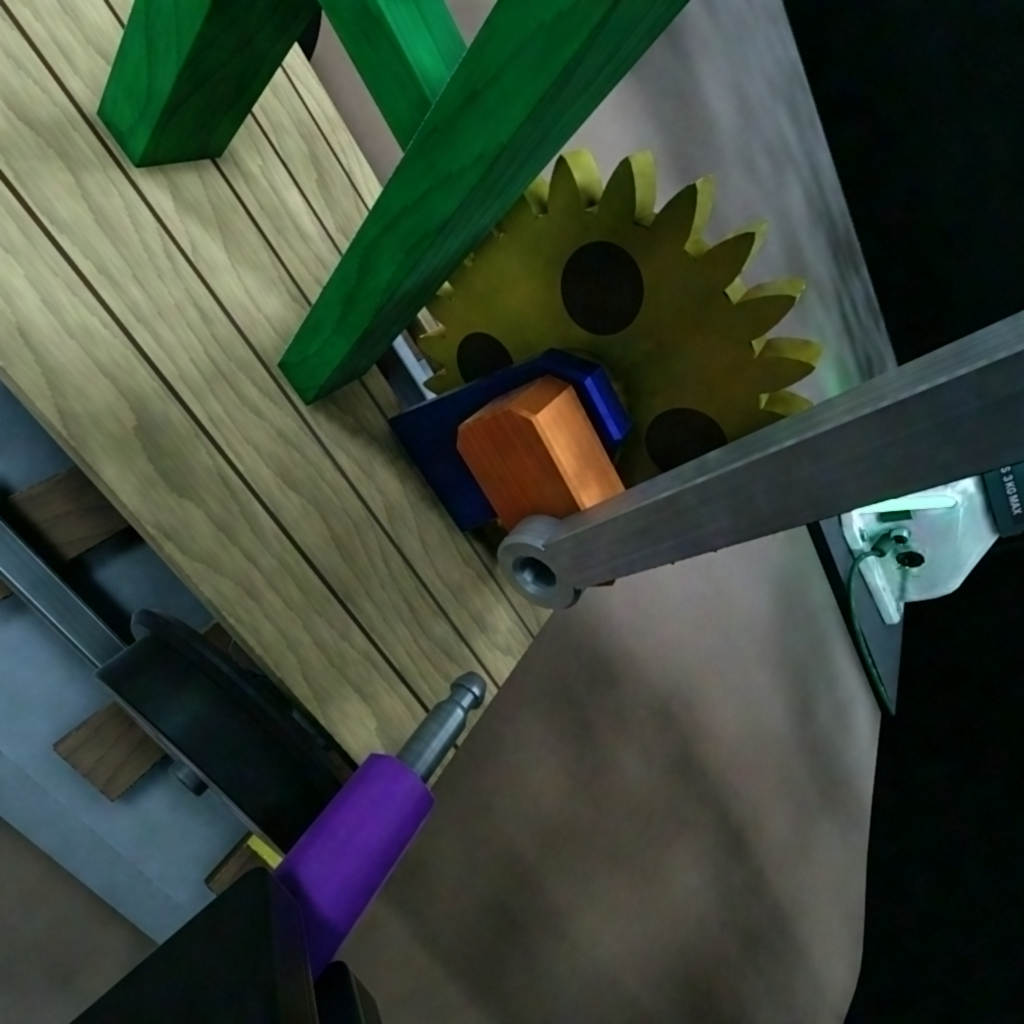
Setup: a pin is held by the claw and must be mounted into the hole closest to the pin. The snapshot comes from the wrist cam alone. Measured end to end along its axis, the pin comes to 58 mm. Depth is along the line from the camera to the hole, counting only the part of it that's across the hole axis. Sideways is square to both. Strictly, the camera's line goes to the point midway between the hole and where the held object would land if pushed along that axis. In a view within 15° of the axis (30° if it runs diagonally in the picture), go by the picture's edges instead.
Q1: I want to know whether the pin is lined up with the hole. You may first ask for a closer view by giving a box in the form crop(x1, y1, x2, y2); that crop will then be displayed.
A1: crop(250, 500, 630, 880)
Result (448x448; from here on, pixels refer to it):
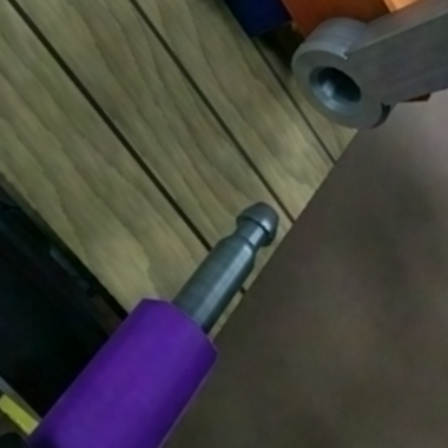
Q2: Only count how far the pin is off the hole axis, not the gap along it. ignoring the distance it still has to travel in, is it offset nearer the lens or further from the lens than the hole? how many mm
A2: further from the lens, 18.7 mm
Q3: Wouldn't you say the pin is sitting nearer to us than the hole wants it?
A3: No
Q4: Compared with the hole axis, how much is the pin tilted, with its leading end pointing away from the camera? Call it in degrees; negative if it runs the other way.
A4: 7.5
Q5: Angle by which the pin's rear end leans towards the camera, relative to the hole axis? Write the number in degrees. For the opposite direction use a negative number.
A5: 7.5
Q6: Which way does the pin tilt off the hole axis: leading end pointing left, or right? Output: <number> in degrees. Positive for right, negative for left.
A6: -0.3
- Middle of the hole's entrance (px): (336, 90)
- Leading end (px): (267, 212)
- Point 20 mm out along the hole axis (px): (245, 205)
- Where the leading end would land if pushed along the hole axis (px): (308, 157)
